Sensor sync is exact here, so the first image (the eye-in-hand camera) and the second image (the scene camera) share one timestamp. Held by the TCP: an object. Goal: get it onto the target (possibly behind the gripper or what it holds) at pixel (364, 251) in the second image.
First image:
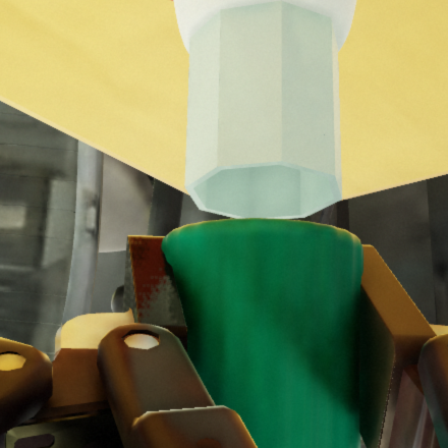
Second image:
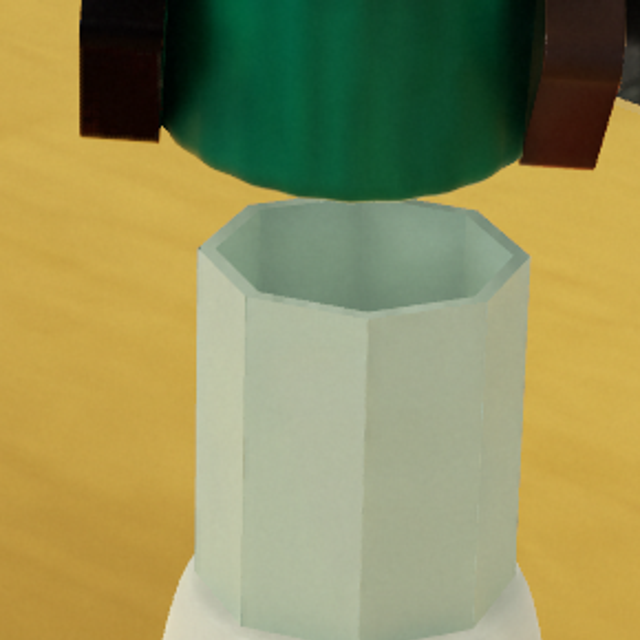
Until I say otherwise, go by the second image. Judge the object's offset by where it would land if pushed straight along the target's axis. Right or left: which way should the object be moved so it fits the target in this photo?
right

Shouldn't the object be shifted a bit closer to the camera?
Yes

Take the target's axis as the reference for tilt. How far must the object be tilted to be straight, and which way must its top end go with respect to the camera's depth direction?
8 degrees, top end away from the camera

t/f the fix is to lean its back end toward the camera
false
